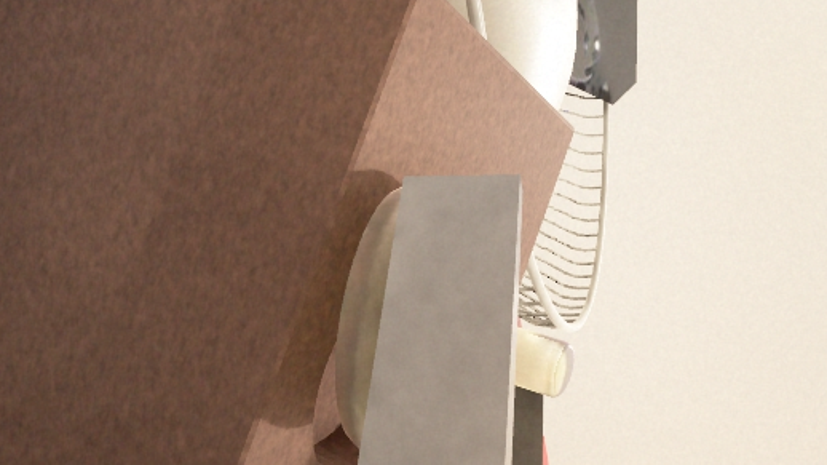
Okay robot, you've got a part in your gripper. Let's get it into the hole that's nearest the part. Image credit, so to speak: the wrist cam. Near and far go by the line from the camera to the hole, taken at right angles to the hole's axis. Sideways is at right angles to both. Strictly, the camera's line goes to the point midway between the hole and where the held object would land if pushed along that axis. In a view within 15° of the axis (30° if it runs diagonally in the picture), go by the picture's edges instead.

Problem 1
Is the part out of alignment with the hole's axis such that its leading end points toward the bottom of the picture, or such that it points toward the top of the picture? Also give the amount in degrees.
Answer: 12° down

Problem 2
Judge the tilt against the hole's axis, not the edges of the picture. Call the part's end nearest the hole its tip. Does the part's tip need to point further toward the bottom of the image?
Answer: No

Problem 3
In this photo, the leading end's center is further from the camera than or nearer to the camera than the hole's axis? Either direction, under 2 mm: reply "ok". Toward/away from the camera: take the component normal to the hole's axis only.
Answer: nearer

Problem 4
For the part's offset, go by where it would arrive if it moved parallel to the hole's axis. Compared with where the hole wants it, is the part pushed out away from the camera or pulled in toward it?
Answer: Pulled in

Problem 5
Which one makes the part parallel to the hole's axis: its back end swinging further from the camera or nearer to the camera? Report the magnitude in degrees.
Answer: 10° nearer

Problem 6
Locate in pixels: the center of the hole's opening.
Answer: (389, 369)

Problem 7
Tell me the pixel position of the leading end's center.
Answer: (386, 313)

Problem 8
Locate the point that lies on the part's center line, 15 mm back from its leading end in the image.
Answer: (481, 331)

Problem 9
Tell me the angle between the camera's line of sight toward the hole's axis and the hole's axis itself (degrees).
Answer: 63

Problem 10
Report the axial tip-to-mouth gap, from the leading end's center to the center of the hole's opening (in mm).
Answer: 7.3

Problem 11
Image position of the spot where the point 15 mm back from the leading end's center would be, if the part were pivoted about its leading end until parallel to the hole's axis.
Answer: (470, 349)

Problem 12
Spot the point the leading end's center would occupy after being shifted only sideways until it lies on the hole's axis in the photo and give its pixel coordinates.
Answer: (423, 385)

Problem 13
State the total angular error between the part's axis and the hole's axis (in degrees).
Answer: 16
